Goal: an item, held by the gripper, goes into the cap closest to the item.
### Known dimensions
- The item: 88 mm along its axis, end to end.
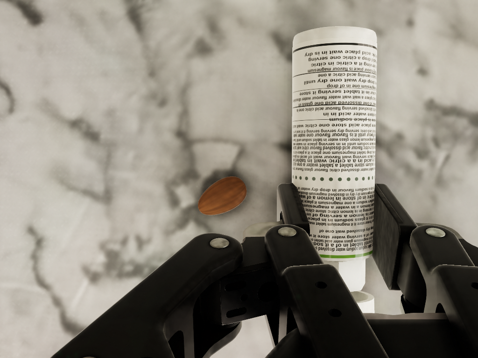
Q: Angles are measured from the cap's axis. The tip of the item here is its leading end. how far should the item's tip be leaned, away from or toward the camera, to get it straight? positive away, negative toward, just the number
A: -7°
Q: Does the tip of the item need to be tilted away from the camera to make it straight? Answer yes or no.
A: no
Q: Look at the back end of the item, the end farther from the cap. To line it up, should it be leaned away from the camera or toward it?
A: Away
